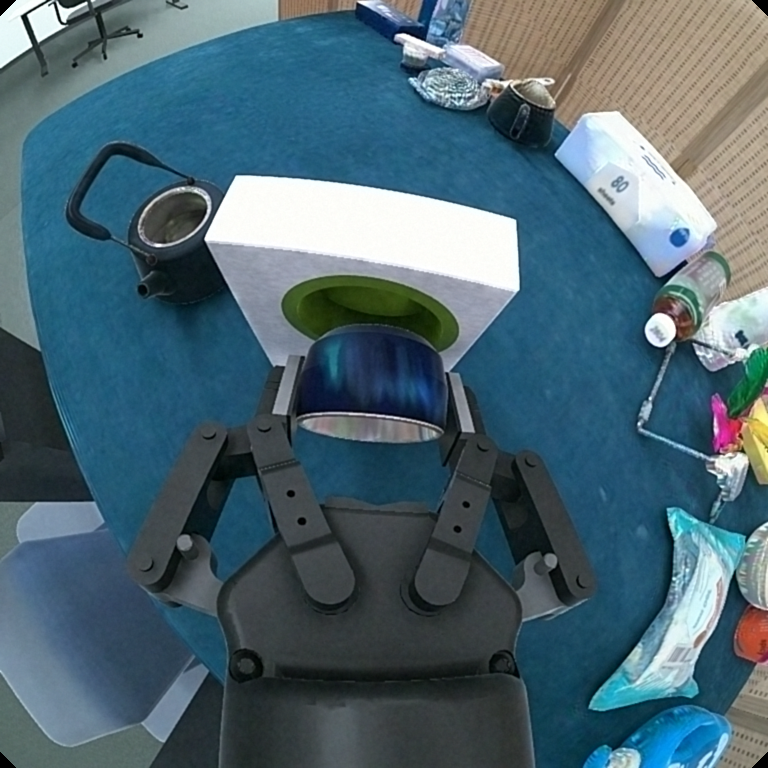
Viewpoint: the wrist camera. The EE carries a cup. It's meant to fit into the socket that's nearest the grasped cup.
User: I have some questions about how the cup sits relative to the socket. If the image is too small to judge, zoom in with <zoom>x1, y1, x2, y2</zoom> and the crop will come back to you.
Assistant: <zoom>230, 180, 550, 500</zoom>
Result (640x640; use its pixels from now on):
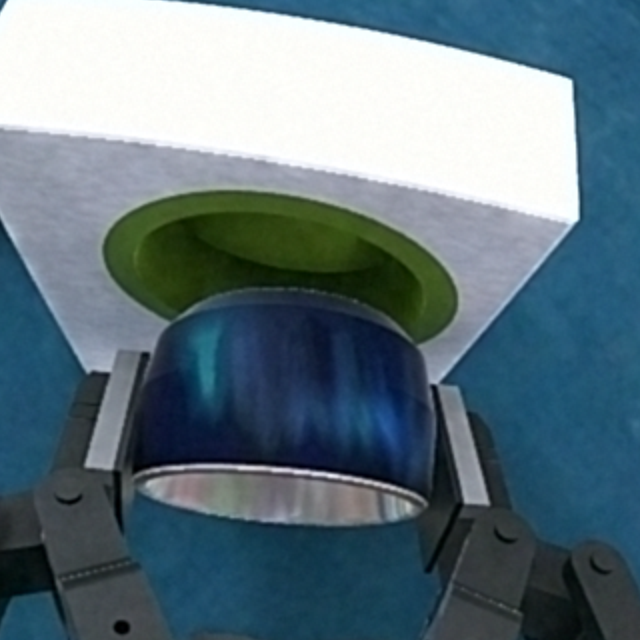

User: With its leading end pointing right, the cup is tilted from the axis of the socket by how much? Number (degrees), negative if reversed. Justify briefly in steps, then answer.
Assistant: Leading end at [293, 336]
30 mm back along its center line: [281, 470]
If it were straight, that would be at [271, 469]
The difference has a component of 9.8 px right
At about 4.82 px/mm, that's 9.8 / 4.82 = 2.0 mm
Its tail end leans asin(2.0 / 30) = 4° that way, so its leading end points left
Final answer: -4

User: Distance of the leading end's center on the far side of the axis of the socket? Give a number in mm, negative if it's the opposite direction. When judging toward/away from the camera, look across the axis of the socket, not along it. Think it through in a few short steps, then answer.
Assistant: Leading end at [293, 336], socket at [277, 290]
Gap along the axis ≈ 8.8 mm
Pushed straight in, it lands at [299, 300]
Its miss has a component of 5.8 px to the far side
Scale that way ≈ 1.89 px/mm
Offset = 5.8 / 1.89 = 3.1 mm
Final answer: 3.1

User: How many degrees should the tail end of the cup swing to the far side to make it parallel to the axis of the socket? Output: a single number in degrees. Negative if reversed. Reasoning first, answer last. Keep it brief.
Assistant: Leading end at [293, 336]
30 mm back along its center line: [281, 470]
If it were straight, that would be at [271, 469]
The difference has a component of 0.3 px to the near side
At about 0.95 px/mm, that's 0.3 / 0.95 = 0.3 mm
Its tail end leans asin(0.3 / 30) = 1° that way, so its leading end points to the far side
Final answer: 1

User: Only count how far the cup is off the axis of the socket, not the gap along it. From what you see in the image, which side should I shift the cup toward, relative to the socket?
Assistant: The left

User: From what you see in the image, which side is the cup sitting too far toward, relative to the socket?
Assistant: The right

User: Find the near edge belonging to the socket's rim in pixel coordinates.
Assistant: [288, 215]

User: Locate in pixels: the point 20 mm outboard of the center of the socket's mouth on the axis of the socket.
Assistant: [262, 376]

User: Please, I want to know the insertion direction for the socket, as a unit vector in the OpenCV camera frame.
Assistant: [0.14, -0.95, 0.28]

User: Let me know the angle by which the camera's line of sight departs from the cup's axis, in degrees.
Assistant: 68

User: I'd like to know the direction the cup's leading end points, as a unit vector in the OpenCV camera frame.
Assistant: [0.08, -0.95, 0.29]

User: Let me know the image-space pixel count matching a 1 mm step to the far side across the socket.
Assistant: 1.9

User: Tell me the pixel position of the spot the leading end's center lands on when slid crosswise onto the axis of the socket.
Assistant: [271, 327]
